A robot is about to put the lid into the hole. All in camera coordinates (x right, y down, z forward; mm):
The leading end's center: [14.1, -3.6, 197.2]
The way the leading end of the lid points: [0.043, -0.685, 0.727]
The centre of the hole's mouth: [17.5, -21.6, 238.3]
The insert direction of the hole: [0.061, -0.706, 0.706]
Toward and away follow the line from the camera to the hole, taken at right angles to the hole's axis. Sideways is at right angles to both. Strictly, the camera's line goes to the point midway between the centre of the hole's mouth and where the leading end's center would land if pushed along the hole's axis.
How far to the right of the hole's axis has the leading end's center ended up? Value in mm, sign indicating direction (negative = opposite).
-0.2

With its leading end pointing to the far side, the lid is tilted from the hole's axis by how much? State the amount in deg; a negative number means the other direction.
2

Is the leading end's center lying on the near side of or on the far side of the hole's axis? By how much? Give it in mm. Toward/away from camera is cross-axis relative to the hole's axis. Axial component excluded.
Near side, 16.4 mm

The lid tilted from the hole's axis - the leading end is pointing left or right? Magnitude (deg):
Left, 1°
